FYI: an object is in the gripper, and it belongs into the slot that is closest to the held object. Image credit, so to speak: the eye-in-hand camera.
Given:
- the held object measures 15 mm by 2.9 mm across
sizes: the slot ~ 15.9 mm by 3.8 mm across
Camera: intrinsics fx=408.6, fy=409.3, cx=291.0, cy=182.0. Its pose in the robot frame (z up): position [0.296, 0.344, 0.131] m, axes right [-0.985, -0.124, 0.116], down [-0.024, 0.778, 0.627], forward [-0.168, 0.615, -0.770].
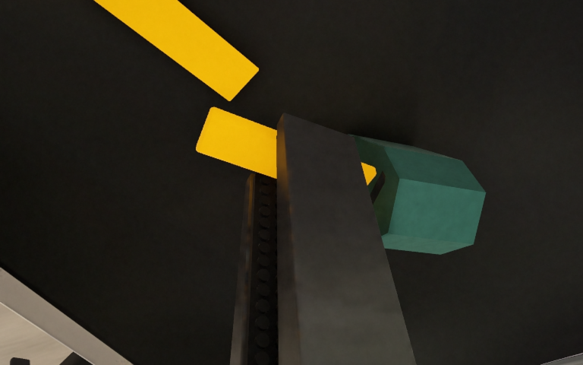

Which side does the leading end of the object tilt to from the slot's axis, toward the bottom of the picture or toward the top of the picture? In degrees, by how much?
10 degrees down
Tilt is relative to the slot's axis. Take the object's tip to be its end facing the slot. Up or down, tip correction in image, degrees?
Up 10°
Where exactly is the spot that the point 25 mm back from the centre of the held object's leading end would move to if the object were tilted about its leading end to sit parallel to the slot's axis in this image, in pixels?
(285, 175)
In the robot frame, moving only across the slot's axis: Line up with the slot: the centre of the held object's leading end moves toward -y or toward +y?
+y
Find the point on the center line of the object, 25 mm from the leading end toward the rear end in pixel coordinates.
(289, 161)
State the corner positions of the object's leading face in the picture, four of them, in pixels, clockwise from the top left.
(376, 168), (378, 174), (352, 206), (351, 199)
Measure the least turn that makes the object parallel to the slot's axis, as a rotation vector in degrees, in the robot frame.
[-1, -5, 9]
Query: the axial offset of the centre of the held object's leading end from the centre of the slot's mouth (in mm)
3
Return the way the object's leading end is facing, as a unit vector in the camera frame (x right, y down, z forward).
[0.91, 0.31, 0.28]
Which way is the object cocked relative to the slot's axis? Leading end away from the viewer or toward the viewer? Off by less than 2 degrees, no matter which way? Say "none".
none
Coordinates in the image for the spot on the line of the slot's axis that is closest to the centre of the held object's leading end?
(362, 195)
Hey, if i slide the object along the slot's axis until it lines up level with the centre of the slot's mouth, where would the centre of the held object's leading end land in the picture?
(374, 189)
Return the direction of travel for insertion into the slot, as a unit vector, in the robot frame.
[-0.99, 0.15, 0.00]
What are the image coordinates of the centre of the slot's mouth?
(373, 196)
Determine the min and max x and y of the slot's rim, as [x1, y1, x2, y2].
[361, 172, 384, 216]
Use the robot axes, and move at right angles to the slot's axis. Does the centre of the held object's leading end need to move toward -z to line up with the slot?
No
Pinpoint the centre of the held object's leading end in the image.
(364, 187)
